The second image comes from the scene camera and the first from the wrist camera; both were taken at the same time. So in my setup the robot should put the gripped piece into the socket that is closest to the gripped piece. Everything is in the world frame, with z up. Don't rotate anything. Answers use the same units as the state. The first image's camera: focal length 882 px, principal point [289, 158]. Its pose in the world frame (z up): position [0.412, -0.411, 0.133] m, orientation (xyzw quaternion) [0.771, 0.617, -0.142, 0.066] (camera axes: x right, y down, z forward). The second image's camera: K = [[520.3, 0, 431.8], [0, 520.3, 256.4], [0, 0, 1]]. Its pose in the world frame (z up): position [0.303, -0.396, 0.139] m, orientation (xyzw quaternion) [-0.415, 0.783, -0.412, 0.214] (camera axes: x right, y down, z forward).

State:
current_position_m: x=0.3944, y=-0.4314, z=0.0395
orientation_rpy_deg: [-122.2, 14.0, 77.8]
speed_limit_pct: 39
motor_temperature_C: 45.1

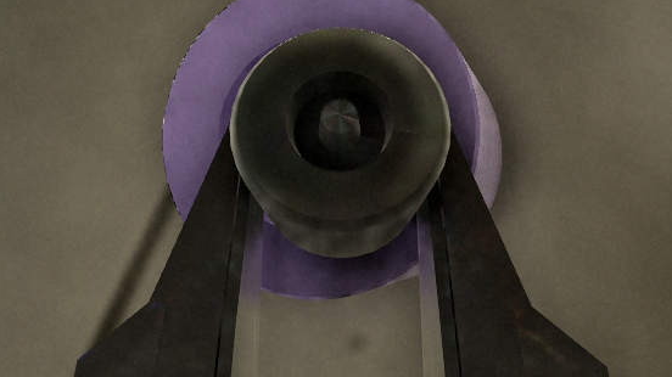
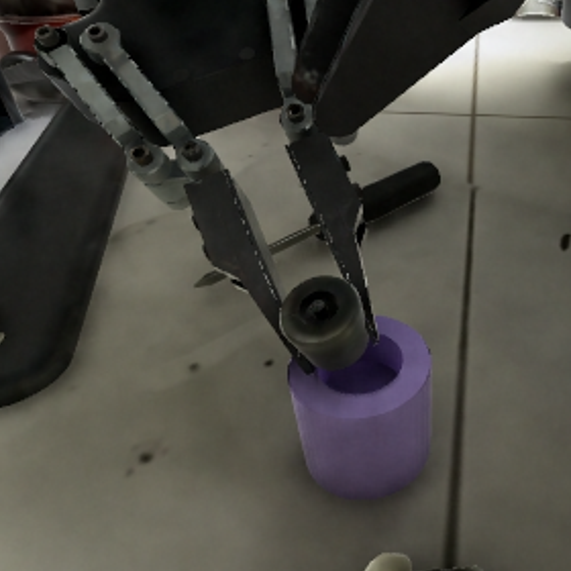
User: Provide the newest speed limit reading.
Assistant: 39%
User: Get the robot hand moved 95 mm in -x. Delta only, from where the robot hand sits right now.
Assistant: x=-0.0950, y=0.0000, z=0.0000
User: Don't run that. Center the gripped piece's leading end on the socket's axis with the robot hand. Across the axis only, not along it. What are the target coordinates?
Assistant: x=0.3876, y=-0.4344, z=0.0395
